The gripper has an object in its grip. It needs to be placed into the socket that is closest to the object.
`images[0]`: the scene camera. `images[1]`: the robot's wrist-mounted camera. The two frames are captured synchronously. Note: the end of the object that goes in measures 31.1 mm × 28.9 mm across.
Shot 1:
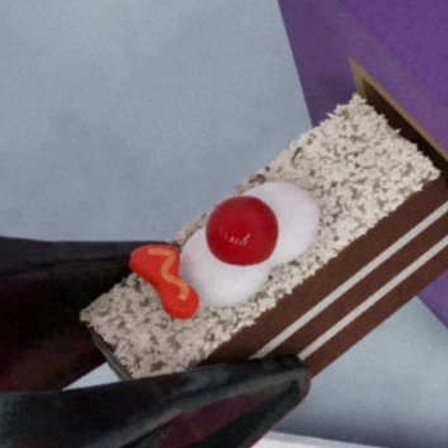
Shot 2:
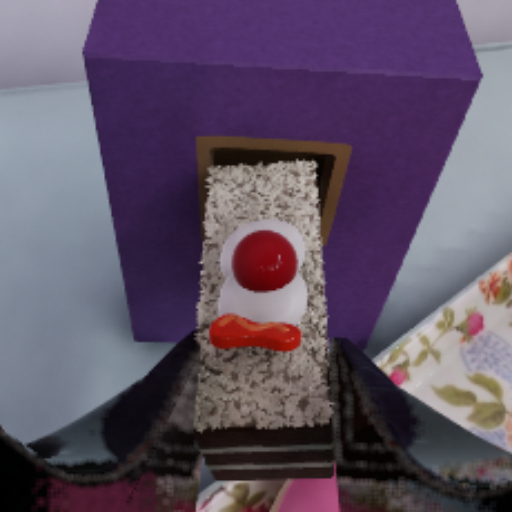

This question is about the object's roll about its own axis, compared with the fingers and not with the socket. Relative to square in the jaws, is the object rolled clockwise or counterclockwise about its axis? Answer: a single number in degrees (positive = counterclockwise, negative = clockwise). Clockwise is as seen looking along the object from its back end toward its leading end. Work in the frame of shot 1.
+6
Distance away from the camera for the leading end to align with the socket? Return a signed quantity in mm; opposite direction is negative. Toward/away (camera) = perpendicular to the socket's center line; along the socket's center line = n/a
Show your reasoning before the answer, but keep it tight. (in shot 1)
Shot 1: leading end at (414, 171), socket at (421, 169)
Shot 2: leading end at (266, 200), socket at (268, 196)
Let g be the gap along the axis, d the offset away from shot 1's camera, and s the offset downward in shot 1
s ≈ -0.4 mm
In shot 1 it looks 1.4 mm out along the axis: 0.97 g + 0.24 d = 1.4
In shot 2 it looks -0.5 mm across the axis (right is positive): -0.5 d + 0.87 s = -0.5
Solving: g = 1.4 mm, d = 0.3 mm
=> -0.3
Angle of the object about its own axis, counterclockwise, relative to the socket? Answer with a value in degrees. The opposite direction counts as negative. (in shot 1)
+10
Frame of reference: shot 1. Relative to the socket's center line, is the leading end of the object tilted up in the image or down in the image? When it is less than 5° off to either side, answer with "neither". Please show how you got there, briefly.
Leading end at (414, 171)
50 mm back along its center line: (222, 321)
If it were straight, that would be at (224, 324)
The difference has a component of 3.6 px up in the image
At about 5.04 px/mm, that's 3.6 / 5.04 = 0.7 mm
Its back end leans asin(0.7 / 50) = 1° that way, so its leading end points down in the image
=> neither
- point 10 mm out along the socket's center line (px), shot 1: (384, 198)
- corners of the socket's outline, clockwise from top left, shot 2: (210, 146), (336, 153), (317, 238), (209, 233)
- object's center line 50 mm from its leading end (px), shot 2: (266, 359)
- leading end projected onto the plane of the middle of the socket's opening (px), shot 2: (266, 196)
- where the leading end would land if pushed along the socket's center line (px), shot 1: (420, 167)
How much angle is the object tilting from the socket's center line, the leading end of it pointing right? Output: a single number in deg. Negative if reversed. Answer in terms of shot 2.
0
